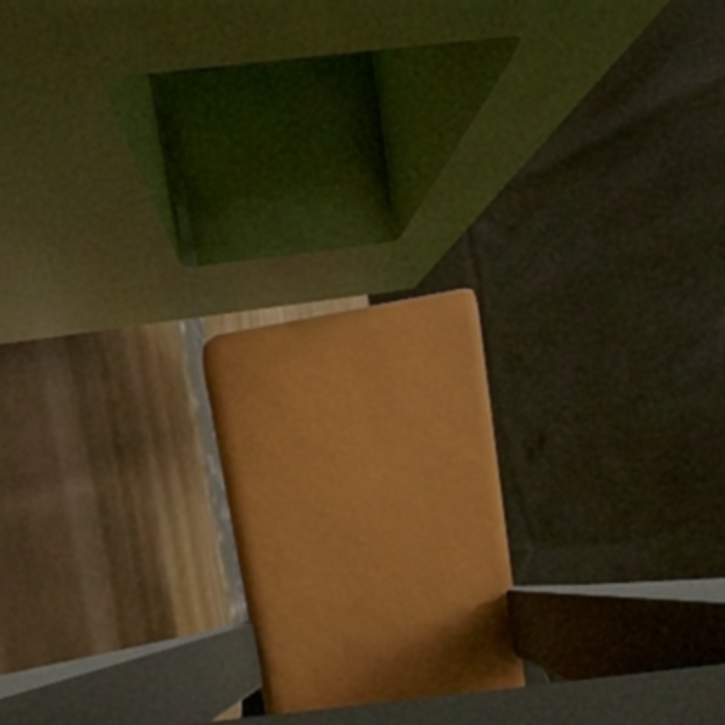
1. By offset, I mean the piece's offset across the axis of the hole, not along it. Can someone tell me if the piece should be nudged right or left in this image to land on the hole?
It should be nudged left.

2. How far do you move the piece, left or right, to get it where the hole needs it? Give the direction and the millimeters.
3.0 mm left

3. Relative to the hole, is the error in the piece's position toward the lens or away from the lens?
Away from the lens

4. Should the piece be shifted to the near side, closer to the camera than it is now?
Yes
